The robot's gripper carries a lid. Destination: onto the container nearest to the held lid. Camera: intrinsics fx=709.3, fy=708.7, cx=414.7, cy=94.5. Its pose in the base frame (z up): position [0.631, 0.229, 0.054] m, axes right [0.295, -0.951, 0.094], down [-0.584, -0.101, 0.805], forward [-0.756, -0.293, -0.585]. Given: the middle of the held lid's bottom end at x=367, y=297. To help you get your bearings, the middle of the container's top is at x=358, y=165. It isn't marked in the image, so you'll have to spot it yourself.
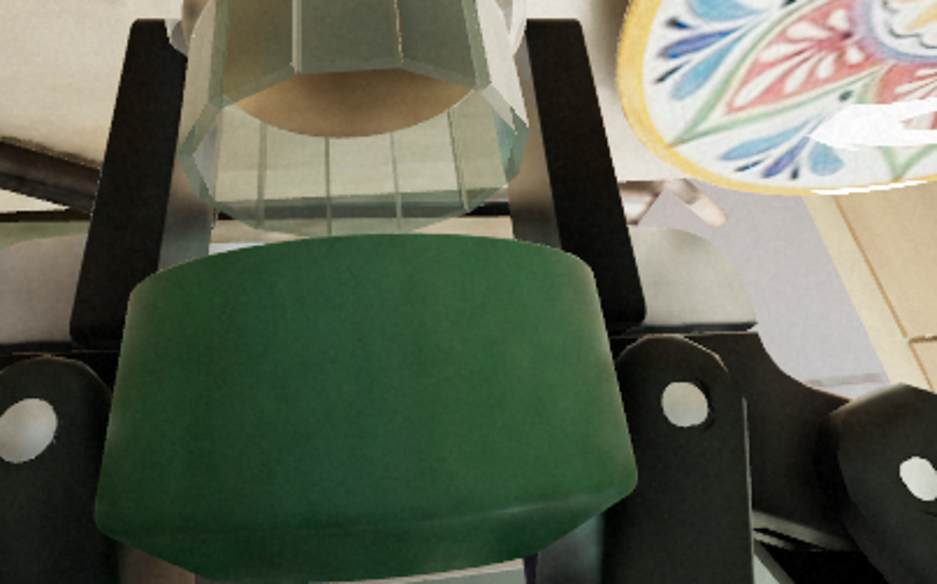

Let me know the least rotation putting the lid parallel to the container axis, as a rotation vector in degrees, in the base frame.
[-1, 9, 0]
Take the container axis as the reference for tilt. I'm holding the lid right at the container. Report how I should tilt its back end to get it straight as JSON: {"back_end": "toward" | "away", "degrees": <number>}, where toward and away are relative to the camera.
{"back_end": "toward", "degrees": 8}
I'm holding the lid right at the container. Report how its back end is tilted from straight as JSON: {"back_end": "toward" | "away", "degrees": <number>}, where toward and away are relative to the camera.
{"back_end": "away", "degrees": 8}
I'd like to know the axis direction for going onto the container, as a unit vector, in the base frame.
[0.00, 0.00, -1.00]
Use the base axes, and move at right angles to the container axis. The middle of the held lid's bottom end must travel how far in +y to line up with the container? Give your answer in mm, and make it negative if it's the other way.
0.2
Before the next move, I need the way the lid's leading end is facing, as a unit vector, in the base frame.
[0.15, 0.01, -0.99]
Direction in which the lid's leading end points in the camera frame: [-0.06, -0.88, 0.46]
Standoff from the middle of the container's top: 13.6 mm
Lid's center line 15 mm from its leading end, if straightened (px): x=378, y=486
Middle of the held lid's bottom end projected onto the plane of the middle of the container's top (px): x=359, y=165
